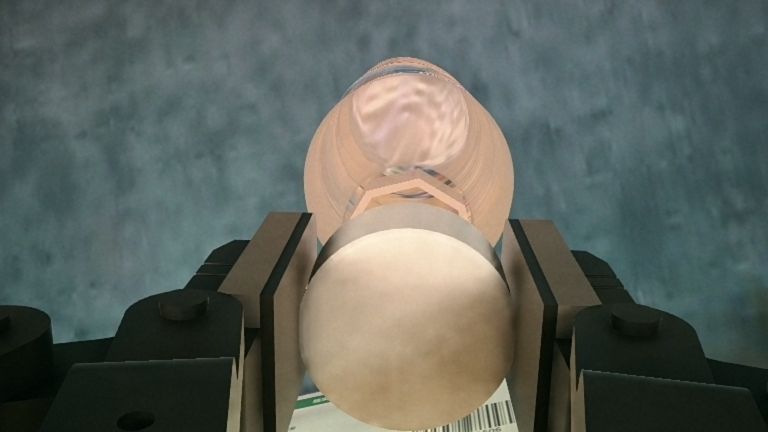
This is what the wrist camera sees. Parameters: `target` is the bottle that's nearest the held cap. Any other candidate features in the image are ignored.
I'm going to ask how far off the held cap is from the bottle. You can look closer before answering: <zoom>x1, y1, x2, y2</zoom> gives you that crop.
<zoom>220, 62, 590, 432</zoom>
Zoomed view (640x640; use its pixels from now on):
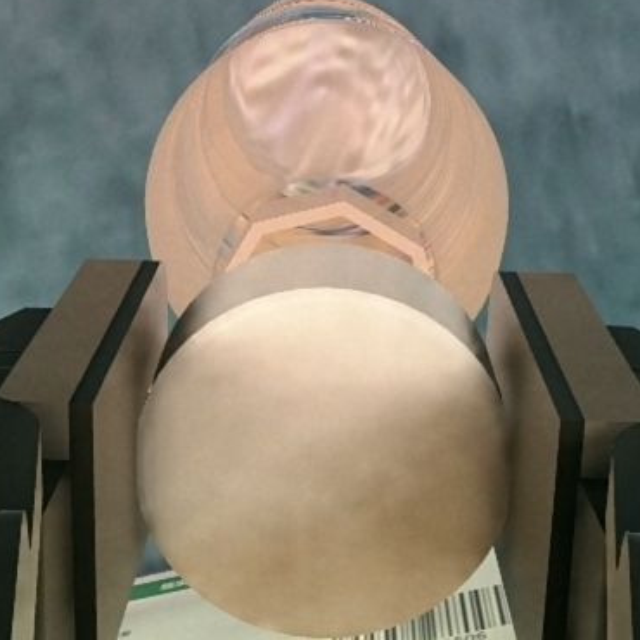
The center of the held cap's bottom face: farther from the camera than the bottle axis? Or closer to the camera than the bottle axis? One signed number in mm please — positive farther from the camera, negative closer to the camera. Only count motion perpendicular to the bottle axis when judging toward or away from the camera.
1.6
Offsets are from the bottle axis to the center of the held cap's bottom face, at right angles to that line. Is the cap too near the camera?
No
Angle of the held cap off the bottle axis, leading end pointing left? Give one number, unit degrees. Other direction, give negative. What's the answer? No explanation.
-0.2
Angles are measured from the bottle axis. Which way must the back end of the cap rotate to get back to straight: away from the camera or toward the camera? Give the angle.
Toward the camera, 3.2°
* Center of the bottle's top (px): [325, 317]
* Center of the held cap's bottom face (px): [324, 408]
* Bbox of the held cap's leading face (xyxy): [154, 243, 496, 561]
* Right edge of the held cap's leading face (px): [496, 409]
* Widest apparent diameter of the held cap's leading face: 343 px
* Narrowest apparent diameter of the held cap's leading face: 318 px
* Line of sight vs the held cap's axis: 22.2°
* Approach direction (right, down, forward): [0.03, -0.23, 0.97]
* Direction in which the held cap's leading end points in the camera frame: [0.03, -0.28, 0.96]
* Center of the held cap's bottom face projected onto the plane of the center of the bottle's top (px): [325, 332]
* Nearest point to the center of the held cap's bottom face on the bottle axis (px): [325, 390]
